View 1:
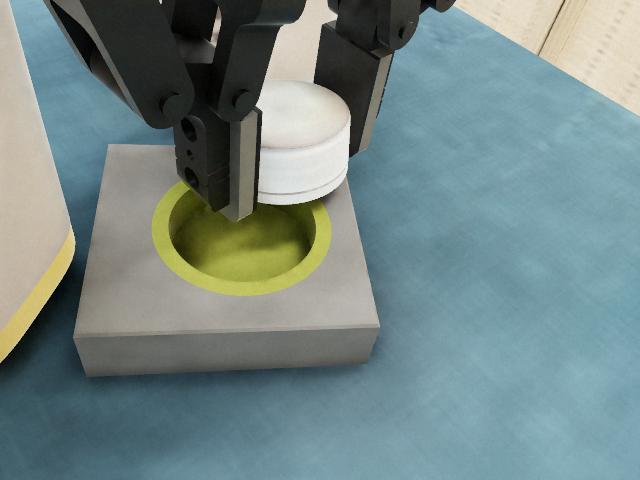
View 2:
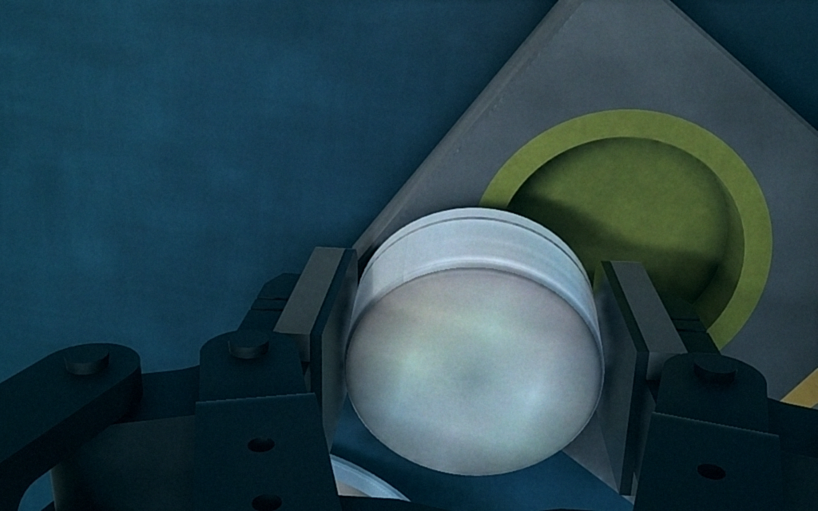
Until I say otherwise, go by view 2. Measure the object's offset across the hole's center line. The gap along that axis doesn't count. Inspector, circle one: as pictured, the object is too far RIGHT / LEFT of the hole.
Left
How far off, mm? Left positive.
25 mm
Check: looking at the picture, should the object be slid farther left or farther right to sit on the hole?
Farther right
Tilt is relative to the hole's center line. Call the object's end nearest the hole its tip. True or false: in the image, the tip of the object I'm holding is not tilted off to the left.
True
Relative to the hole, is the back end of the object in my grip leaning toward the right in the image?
No
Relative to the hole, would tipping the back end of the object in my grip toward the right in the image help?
Yes
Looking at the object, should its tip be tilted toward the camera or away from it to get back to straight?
away
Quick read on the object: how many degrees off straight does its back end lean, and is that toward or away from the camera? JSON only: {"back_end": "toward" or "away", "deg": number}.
{"back_end": "away", "deg": 8}
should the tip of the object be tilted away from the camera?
yes
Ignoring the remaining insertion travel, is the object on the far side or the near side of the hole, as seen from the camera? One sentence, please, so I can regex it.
It is on the far side.
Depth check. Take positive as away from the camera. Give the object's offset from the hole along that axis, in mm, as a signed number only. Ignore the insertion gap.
+5
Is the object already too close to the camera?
No
